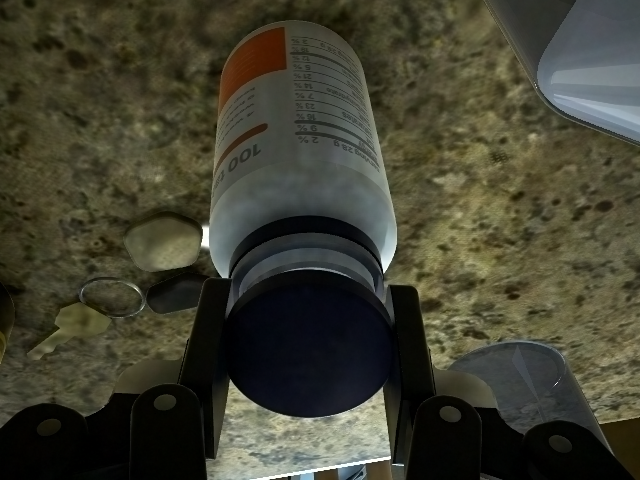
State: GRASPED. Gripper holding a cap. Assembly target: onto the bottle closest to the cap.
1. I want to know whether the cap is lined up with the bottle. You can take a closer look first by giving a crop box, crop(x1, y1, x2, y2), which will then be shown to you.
crop(150, 200, 430, 480)
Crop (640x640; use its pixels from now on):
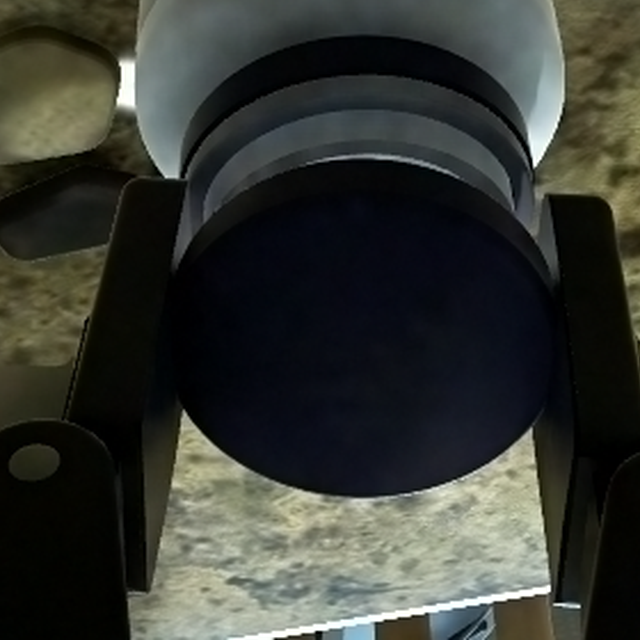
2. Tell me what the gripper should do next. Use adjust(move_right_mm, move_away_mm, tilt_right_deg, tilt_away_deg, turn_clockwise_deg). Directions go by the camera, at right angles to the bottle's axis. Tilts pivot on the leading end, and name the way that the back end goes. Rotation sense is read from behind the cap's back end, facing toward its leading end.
adjust(0.2, 0.6, 3, 13, 0)
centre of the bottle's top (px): [361, 249]
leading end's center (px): [363, 317]
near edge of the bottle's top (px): [354, 139]
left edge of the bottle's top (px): [202, 260]
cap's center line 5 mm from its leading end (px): [363, 350]
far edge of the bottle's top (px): [367, 343]
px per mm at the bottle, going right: 9.5
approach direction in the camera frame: [-0.06, -0.70, 0.71]
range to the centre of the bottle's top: 16.0 cm
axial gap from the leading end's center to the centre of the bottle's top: 9.4 mm
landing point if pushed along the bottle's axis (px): [359, 245]
